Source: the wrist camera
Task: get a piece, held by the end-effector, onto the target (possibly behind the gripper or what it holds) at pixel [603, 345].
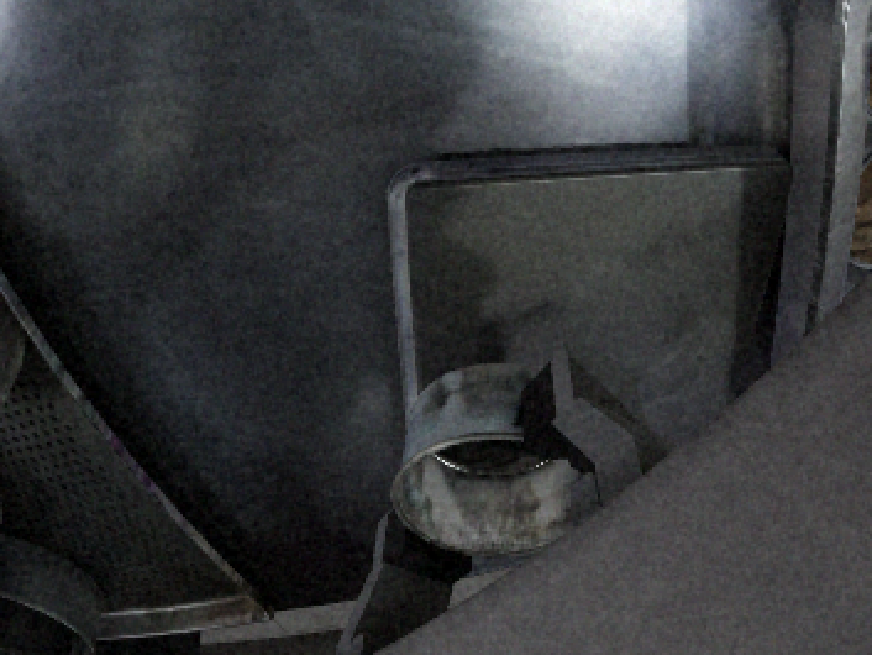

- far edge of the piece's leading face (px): (520, 472)
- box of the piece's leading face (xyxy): [411, 359, 579, 474]
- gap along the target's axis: 22.5 mm
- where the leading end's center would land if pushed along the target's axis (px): (477, 360)
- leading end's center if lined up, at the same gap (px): (633, 401)

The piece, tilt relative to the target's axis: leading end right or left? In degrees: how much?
10° right

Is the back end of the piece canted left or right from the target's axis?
left

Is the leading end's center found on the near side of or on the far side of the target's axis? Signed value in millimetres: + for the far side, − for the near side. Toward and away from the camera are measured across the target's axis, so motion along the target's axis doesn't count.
-12.0

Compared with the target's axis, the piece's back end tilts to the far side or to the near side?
near side

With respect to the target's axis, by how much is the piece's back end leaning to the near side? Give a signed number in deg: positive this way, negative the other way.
4
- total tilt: 11°
